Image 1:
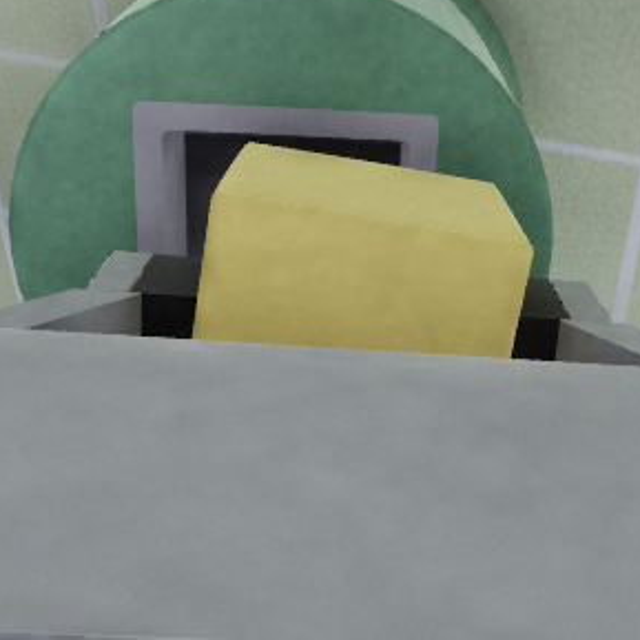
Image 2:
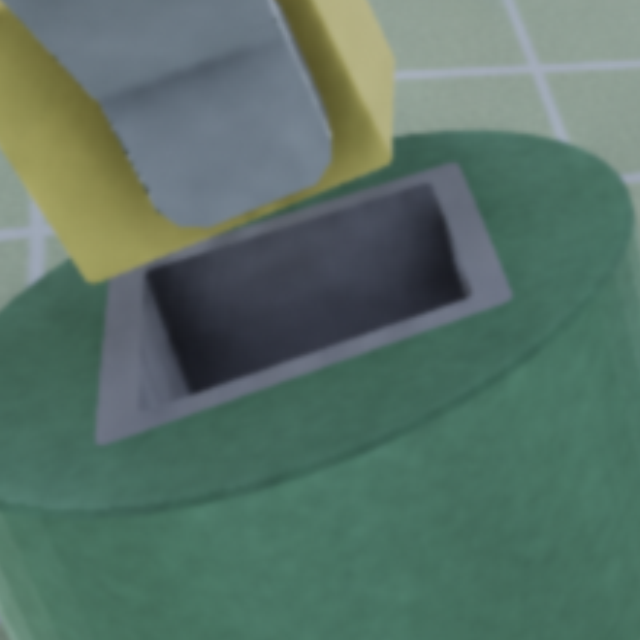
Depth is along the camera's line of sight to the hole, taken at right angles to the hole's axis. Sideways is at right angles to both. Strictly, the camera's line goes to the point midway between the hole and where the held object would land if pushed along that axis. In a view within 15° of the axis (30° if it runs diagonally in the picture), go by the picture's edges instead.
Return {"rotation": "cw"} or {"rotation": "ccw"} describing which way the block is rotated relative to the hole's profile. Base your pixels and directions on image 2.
{"rotation": "cw"}
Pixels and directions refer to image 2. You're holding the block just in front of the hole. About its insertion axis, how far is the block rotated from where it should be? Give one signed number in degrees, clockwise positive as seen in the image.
+7°
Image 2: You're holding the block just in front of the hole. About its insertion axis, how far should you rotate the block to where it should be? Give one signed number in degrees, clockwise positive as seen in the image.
-7°
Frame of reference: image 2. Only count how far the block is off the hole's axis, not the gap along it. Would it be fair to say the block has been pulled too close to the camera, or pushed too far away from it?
pushed
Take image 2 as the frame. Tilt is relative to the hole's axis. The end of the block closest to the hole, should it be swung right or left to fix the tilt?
It should be swung left.
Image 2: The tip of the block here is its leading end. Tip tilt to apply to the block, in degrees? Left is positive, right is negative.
+9°
